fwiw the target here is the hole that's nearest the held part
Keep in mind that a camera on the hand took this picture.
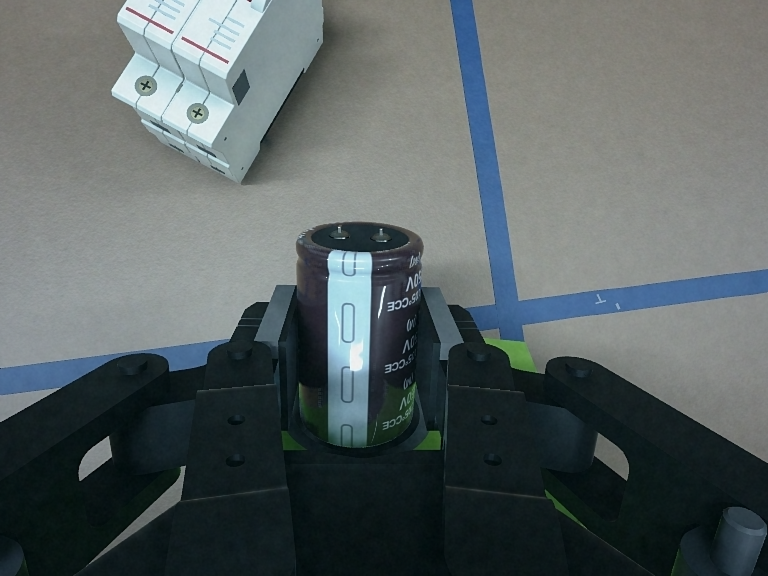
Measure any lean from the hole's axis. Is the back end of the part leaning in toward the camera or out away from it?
away
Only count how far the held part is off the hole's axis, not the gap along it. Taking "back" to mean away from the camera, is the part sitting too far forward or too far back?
too far forward
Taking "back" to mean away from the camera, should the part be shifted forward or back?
back
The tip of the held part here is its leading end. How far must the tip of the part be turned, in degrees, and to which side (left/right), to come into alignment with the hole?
3 degrees, left
